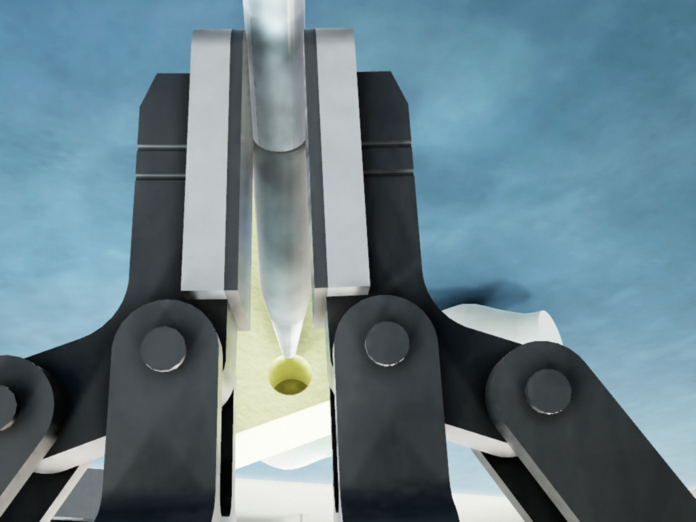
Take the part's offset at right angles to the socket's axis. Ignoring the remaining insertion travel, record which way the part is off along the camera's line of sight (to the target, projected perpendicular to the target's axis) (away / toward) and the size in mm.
Away, 4 mm
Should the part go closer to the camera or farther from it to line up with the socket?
Closer
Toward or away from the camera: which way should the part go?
Toward the camera
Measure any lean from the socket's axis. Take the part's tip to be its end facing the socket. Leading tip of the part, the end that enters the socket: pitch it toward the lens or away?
Away
